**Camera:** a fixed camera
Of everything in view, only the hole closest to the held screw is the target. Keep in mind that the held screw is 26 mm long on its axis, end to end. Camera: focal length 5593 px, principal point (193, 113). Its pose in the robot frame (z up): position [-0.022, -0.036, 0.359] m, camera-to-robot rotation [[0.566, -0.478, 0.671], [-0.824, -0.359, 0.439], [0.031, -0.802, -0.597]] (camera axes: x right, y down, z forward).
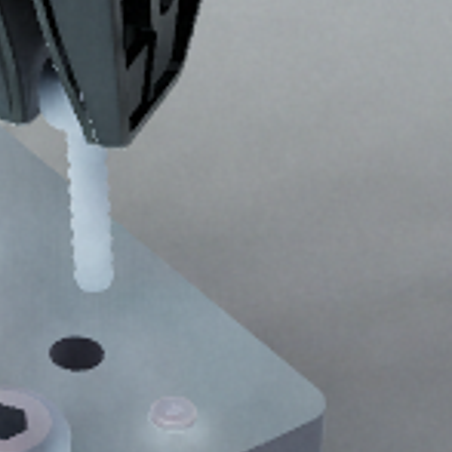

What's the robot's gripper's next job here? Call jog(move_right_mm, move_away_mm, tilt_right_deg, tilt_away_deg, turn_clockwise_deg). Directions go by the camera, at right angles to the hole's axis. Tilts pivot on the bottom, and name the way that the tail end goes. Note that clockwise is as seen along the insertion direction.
jog(-1.4, -7.5, 4, -2, 0)

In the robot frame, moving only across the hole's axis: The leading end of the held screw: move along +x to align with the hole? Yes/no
no

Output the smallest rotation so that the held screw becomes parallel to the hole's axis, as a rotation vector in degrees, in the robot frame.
[4, 1, 0]

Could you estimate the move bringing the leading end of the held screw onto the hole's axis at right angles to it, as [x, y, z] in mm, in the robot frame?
[-7.0, -3.1, 0.0]

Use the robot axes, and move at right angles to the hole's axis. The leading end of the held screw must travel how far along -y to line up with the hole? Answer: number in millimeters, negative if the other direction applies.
3.1

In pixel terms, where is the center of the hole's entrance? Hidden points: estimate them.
(76, 353)

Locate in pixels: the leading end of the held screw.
(94, 282)

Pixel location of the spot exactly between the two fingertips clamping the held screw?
(89, 85)

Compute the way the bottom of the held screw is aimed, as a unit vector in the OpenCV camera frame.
[0.03, 0.82, 0.57]

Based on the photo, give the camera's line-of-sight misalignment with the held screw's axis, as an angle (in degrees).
53°

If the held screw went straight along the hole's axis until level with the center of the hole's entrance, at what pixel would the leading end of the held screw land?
(93, 302)
